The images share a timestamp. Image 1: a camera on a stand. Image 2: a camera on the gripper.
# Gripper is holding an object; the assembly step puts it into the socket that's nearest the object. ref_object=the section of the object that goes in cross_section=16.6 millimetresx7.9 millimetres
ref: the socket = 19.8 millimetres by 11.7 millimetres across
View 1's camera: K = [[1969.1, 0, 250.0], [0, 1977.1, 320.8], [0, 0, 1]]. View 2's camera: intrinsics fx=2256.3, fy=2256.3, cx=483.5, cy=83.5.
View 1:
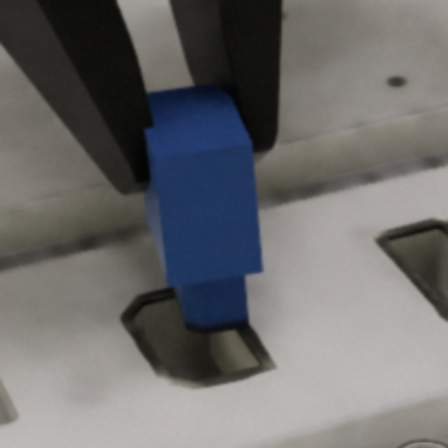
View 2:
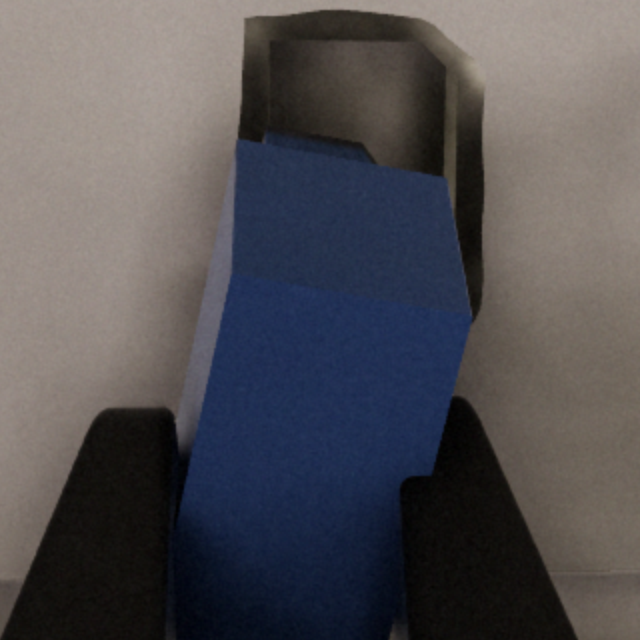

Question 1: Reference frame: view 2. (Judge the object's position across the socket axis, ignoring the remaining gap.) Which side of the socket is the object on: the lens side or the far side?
the far side

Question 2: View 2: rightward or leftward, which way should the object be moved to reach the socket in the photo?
rightward

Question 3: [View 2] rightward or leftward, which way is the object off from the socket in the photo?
leftward

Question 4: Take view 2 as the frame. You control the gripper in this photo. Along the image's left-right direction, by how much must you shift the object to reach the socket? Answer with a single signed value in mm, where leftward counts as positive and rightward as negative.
-3.9 mm

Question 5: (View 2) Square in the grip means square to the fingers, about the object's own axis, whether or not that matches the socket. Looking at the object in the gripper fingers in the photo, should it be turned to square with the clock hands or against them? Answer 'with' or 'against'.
against

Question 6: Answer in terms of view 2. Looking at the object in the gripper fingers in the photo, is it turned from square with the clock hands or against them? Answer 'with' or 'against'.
with

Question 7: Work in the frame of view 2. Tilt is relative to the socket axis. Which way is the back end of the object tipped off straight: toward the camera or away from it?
The back end is tipped away from the camera.

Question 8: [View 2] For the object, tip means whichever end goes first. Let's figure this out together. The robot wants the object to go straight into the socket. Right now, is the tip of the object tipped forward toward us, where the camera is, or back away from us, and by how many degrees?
Forward toward us, 7 degrees.

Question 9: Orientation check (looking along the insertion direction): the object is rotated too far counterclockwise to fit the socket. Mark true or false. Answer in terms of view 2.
False

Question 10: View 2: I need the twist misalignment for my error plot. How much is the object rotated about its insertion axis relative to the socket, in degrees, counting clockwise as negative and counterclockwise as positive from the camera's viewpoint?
-11°
